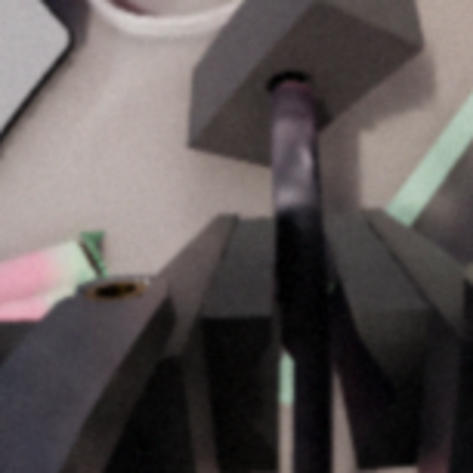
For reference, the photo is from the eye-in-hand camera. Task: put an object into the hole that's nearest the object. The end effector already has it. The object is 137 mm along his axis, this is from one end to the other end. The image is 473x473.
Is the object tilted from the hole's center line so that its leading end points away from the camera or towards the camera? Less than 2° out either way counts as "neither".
neither
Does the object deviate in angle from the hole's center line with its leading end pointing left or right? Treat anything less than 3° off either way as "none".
none
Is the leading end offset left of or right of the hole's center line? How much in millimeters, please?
0 mm
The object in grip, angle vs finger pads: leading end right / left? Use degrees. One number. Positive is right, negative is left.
0
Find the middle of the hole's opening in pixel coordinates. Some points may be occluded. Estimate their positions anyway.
(291, 86)
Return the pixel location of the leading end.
(292, 90)
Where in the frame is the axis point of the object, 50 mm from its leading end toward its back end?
(300, 283)
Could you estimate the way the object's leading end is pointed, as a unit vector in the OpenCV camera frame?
[-0.03, -0.95, 0.31]
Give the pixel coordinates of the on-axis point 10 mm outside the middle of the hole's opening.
(292, 119)
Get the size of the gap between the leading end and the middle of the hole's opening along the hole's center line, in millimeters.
1 mm
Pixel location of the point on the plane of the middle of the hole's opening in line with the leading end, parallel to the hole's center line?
(291, 87)
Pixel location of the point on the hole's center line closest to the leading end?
(291, 90)
